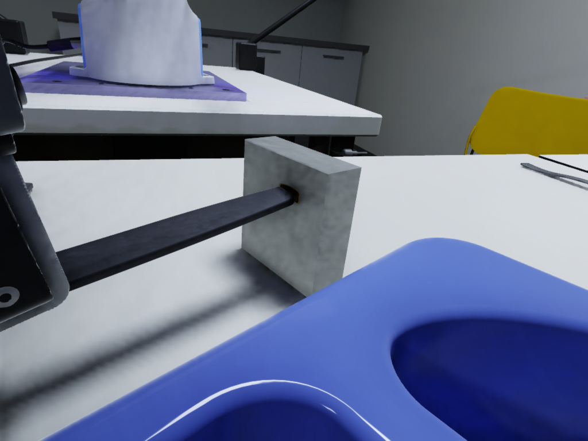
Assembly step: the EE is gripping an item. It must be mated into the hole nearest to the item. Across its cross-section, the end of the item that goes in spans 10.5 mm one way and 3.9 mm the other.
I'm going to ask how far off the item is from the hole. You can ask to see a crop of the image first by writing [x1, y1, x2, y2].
[200, 140, 320, 260]
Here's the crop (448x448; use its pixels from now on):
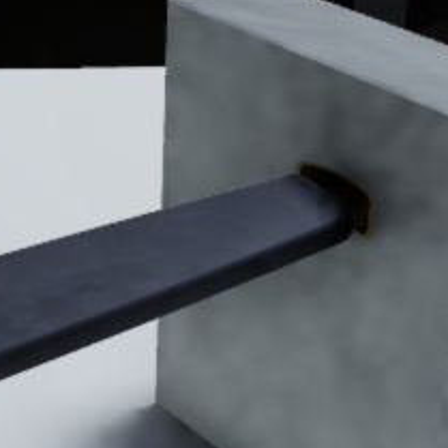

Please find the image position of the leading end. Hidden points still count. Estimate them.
[329, 202]

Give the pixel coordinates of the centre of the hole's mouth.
[333, 196]

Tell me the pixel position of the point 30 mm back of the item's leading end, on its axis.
[93, 280]

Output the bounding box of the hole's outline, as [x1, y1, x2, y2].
[298, 164, 370, 233]

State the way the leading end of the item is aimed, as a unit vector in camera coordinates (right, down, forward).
[0.72, -0.29, 0.63]

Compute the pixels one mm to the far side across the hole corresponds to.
5.8

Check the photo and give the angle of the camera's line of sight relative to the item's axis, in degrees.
50°

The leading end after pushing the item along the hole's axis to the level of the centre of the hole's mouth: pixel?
[335, 201]

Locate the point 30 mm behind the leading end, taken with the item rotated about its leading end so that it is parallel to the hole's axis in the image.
[83, 258]

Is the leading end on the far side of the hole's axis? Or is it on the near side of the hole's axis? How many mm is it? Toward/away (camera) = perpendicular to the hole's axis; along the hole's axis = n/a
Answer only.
Near side, 0.2 mm

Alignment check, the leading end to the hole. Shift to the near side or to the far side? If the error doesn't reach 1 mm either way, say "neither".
neither

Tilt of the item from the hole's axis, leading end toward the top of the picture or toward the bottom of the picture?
Up

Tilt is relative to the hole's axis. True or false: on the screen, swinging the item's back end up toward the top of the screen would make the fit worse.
False

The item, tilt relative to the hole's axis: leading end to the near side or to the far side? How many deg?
Far side, 1°

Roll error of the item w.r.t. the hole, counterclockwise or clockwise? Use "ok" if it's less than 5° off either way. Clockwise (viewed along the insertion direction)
Clockwise
